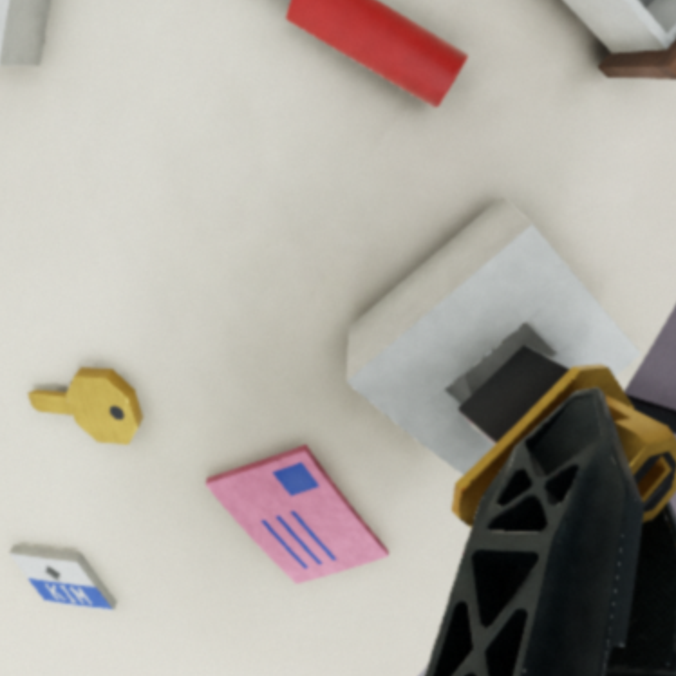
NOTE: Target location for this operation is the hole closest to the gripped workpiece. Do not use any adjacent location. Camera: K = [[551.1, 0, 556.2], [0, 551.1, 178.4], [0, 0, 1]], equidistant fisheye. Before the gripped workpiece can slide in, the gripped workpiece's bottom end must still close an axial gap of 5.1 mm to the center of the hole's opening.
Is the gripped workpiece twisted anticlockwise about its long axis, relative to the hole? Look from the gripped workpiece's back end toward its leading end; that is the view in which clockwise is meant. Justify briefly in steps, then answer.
Across its leading end, its midline runs from (464, 418) to (531, 353)
Matched to the hole, that would run from (468, 422) to (528, 350)
So it's rolled about 7° clockwise
Answer: no
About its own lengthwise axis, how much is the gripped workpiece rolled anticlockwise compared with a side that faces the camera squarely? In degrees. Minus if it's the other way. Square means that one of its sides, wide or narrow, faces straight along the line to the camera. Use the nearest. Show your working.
Across its leading end, its midline runs from (464, 418) to (531, 353)
Square to the camera, that would run from (471, 424) to (526, 347)
So it's rolled about 12° clockwise
Answer: -12
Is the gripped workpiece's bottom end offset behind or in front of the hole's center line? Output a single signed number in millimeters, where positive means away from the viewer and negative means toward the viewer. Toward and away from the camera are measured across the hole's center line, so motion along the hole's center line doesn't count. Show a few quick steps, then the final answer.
Leading end at (499, 386), hole at (502, 371)
Gap along the axis ≈ 5.1 mm
Pushed straight in, it lands at (494, 376)
Its miss has a component of 1.8 px away from the viewer
Scale that way ≈ 2.98 px/mm
Offset = 1.8 / 2.98 = 0.6 mm
Answer: +0.6
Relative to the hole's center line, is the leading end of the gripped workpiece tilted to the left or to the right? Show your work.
Leading end at (499, 386)
50 mm back along its center line: (627, 469)
If it were straight, that would be at (558, 510)
The difference has a component of 80.5 px to the right
At about 4.97 px/mm, that's 80.5 / 4.97 = 16.2 mm
Its back end leans asin(16.2 / 50) = 19° that way, so its leading end points to the left
Answer: left
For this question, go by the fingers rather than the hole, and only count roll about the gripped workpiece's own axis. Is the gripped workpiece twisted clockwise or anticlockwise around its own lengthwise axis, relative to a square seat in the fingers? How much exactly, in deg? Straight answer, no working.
1° clockwise
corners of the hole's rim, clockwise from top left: (446, 389), (528, 321), (557, 352), (478, 417)
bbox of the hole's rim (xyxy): [446, 321, 557, 417]
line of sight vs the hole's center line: 33°
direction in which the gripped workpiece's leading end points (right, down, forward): [-0.60, -0.07, 0.80]
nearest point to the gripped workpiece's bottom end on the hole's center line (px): (507, 380)
